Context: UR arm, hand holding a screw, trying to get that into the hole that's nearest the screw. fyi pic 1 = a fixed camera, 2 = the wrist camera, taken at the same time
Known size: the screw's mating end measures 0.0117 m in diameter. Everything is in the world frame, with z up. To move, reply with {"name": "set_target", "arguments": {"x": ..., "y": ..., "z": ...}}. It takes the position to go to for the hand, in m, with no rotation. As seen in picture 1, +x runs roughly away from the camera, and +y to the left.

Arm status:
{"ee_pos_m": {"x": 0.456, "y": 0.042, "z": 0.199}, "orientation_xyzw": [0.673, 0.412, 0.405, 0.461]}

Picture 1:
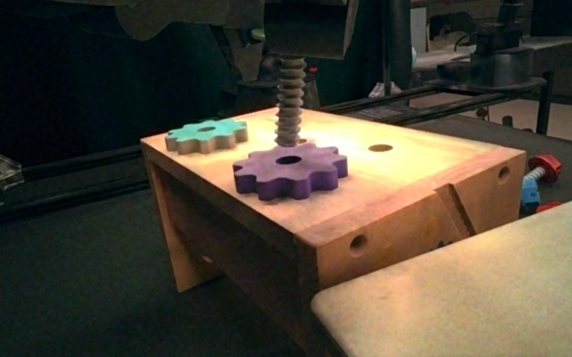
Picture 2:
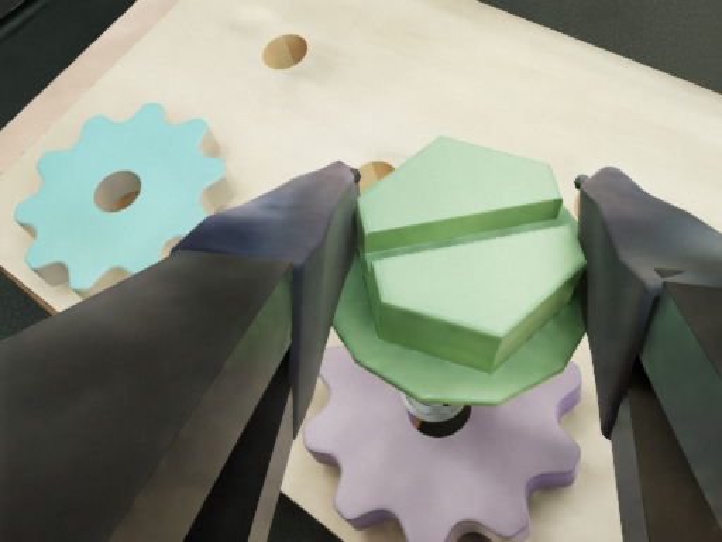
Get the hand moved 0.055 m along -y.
{"name": "set_target", "arguments": {"x": 0.456, "y": -0.013, "z": 0.199}}
